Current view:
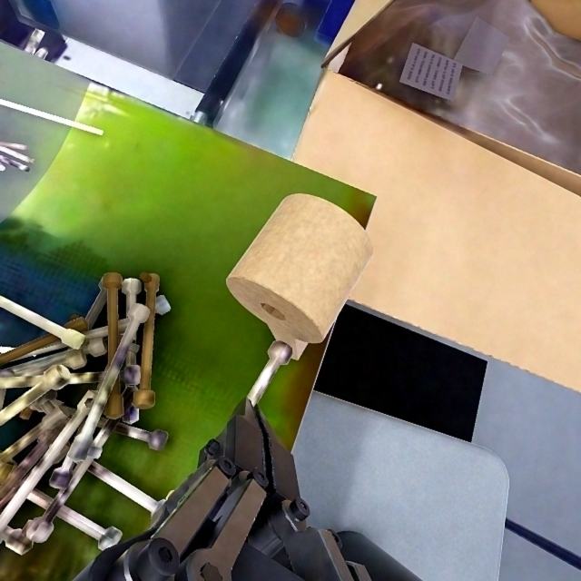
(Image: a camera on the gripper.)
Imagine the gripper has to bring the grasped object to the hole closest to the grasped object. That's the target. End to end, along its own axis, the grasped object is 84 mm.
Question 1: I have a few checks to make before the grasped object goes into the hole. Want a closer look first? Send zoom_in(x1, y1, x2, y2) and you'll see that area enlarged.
zoom_in(240, 270, 370, 400)
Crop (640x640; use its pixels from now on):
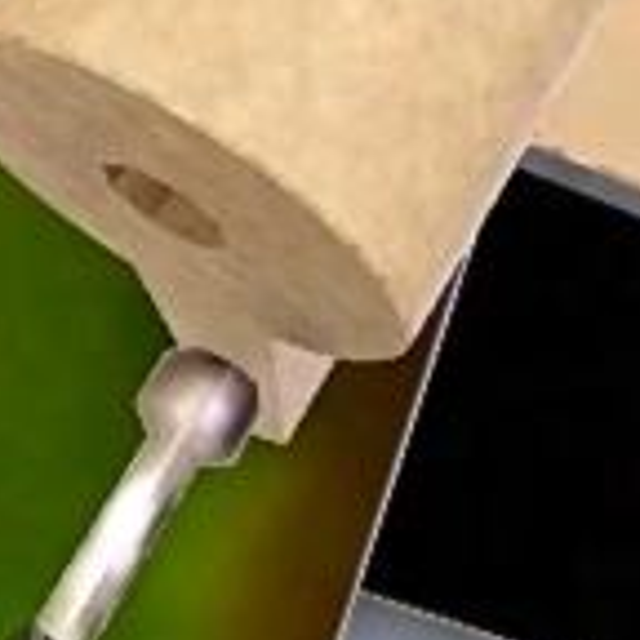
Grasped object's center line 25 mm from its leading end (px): [85, 597]
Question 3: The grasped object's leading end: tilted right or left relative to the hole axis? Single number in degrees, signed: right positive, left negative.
-1
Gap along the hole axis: 11.9 mm
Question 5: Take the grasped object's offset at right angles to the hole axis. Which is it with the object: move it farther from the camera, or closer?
Move it farther from the camera, 3.5 mm.
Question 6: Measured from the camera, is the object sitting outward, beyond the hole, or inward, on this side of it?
Inward
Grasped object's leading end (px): [220, 371]
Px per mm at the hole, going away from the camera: 2.7
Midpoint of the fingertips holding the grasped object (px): [34, 639]
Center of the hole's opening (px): [165, 207]
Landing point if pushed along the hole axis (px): [282, 270]
